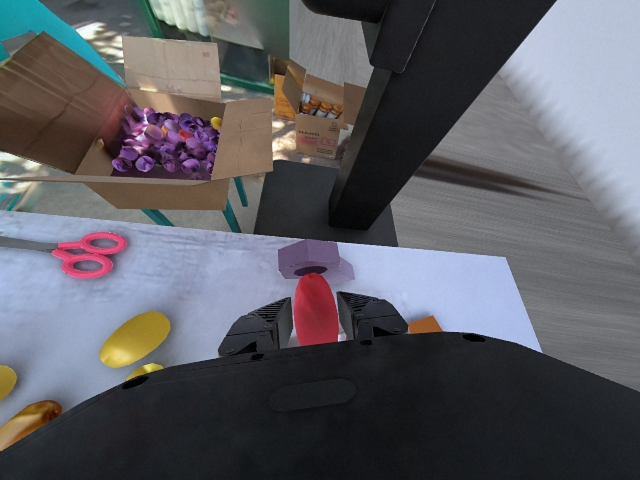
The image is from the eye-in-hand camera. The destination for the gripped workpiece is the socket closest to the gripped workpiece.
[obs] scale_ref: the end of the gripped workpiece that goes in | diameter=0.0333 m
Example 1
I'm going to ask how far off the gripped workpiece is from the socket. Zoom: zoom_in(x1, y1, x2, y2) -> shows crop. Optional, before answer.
zoom_in(260, 250, 380, 370)
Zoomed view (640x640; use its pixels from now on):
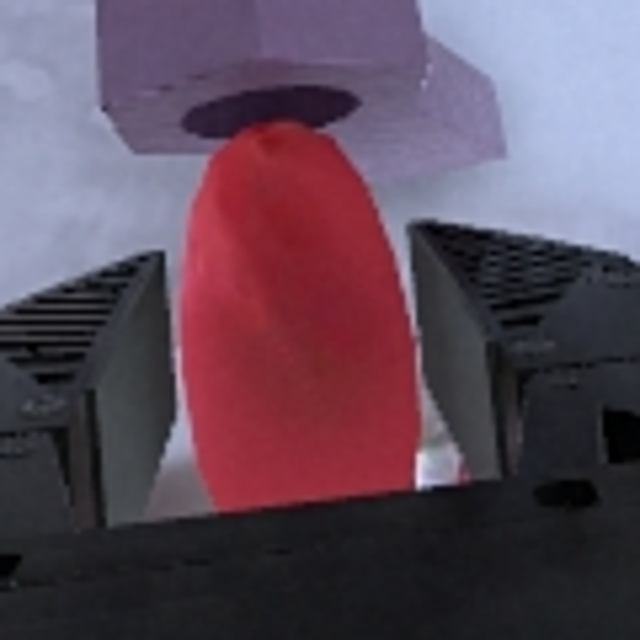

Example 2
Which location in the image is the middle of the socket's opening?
(270, 114)

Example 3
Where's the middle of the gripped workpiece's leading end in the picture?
(270, 127)

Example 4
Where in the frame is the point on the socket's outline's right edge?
(361, 103)

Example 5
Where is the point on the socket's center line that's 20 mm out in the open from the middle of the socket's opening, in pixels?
(282, 222)

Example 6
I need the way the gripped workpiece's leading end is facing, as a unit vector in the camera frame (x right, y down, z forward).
[-0.14, -0.89, 0.42]

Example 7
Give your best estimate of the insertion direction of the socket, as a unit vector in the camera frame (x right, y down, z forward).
[-0.13, -0.90, 0.42]

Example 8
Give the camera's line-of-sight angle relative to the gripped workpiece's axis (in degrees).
75°

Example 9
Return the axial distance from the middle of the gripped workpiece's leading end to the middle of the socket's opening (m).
0.0039 m

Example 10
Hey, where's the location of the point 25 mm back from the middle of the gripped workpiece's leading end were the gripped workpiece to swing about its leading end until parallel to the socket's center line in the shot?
(287, 268)

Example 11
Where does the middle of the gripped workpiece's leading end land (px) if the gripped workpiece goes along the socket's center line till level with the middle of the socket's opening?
(268, 106)

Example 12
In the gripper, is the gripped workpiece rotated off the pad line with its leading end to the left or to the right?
Left

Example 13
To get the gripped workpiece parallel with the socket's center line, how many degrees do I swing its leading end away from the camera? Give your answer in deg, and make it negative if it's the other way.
0

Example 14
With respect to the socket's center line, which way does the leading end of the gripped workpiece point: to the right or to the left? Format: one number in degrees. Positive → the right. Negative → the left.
0

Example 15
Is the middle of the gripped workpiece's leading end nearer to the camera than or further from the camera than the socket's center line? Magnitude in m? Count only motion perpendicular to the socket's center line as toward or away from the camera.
Hard to tell from this view: probably between 0.0100 m nearer and 0.0060 m further. A closer look or another angle would help.
